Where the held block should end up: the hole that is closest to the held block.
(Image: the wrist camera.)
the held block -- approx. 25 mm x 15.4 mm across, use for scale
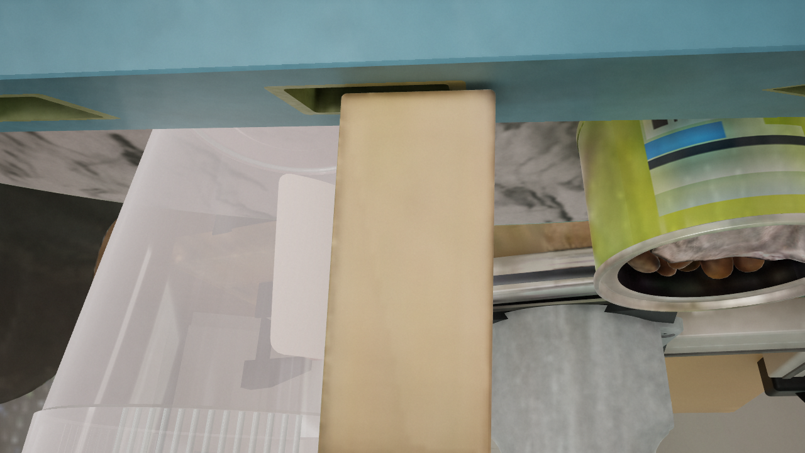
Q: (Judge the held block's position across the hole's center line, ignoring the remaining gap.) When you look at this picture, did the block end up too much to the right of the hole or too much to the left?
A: right
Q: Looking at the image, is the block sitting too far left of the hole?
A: No
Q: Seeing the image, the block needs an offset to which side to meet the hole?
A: The left
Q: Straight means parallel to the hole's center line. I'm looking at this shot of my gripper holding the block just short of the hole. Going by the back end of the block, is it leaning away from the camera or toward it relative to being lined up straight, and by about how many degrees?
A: Toward the camera, 10°
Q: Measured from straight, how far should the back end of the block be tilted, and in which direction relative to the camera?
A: 10°, away from the camera
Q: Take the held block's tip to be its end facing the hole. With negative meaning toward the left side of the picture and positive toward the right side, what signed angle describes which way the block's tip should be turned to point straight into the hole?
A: -2°
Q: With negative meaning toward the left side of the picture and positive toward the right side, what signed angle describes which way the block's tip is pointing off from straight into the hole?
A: +2°
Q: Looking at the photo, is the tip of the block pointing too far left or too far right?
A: It's pointing too far right.
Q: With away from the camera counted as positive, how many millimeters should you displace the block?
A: 3 mm
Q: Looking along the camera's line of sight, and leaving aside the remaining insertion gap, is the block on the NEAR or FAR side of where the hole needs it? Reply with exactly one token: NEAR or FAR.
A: NEAR
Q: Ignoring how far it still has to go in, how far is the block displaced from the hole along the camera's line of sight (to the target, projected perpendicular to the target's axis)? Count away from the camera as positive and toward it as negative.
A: -3 mm
